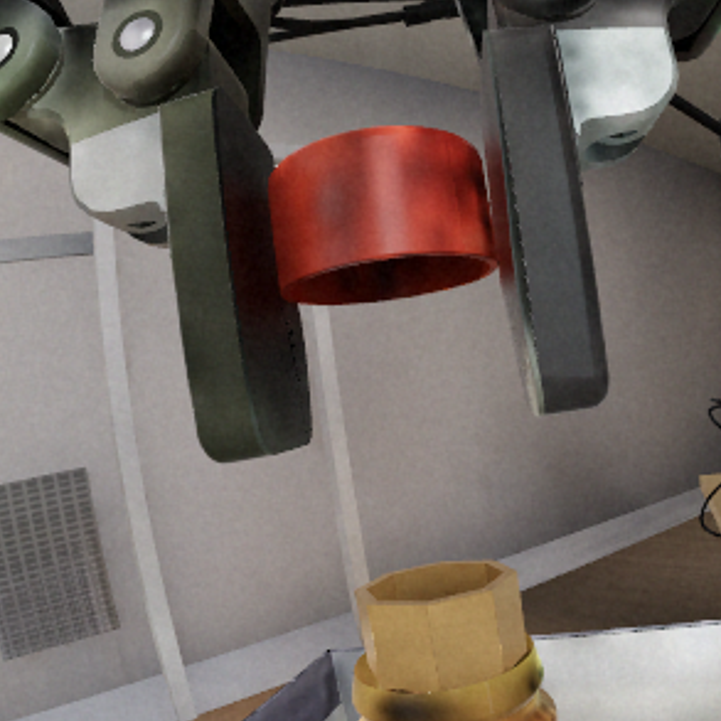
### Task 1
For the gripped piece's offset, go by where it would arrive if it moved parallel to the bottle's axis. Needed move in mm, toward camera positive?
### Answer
-3.7 mm
